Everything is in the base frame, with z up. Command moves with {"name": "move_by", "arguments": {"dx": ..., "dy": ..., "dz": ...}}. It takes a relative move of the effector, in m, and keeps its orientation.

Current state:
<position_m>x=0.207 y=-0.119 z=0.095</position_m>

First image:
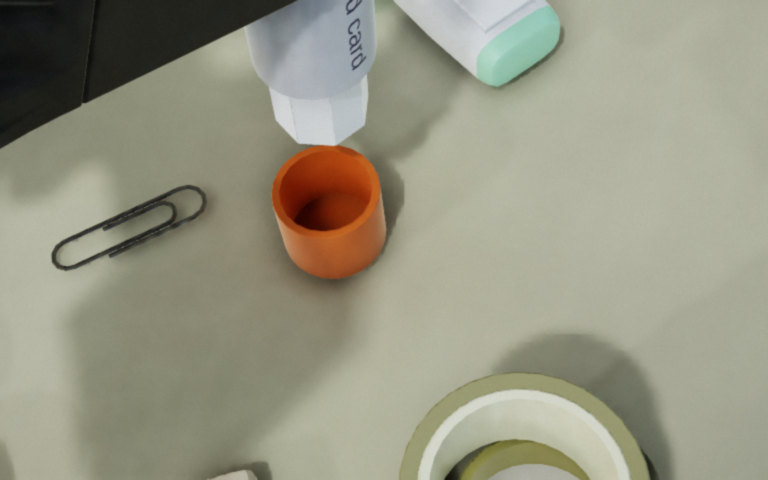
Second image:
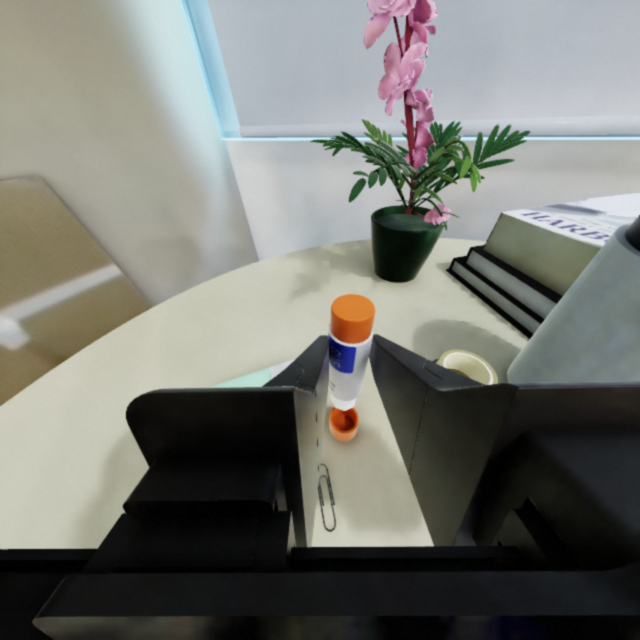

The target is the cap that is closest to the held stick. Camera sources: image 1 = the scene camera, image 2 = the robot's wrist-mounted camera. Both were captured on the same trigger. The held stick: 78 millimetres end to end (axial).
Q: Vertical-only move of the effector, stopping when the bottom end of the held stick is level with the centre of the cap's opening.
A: {"name": "move_by", "arguments": {"dx": 0.000, "dy": 0.000, "dz": -0.025}}
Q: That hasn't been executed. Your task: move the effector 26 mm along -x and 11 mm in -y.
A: {"name": "move_by", "arguments": {"dx": -0.026, "dy": -0.011, "dz": 0.000}}
